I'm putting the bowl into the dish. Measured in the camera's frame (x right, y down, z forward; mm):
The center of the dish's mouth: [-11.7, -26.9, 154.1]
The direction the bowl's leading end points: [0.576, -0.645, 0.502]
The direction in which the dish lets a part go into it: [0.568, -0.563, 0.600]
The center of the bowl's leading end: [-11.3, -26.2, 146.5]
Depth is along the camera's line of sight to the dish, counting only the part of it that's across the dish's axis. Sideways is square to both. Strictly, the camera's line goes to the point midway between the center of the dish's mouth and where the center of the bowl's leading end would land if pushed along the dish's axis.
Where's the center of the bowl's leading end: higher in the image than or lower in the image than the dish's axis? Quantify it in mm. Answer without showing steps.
Higher, 0.6 mm
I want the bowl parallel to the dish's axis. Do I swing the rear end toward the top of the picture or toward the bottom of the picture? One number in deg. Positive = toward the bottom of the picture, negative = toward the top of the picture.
-4
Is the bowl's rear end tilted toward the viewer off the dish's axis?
No
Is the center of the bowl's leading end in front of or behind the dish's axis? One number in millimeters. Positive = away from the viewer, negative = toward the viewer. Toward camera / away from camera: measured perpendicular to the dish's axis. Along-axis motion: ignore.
-5.9
